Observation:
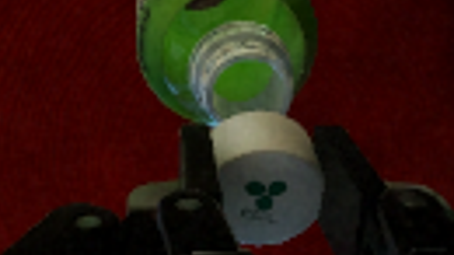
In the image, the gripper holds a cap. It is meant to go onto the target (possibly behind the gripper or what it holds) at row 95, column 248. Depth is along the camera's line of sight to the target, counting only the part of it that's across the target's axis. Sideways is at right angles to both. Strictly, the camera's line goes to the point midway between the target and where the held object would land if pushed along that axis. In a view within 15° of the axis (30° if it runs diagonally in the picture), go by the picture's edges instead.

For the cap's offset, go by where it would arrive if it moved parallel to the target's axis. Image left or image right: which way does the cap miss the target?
Image left
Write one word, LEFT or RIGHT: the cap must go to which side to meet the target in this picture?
RIGHT
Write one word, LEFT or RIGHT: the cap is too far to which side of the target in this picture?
LEFT
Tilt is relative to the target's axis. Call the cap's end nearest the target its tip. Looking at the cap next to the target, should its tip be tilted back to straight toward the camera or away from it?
Its tip should be tilted back away from the camera.
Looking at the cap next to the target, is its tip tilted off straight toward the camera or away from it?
Its tip is tilted off toward the camera.
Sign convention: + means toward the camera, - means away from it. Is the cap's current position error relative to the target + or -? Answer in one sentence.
The error is -.
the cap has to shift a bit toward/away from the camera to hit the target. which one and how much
toward, 9 mm
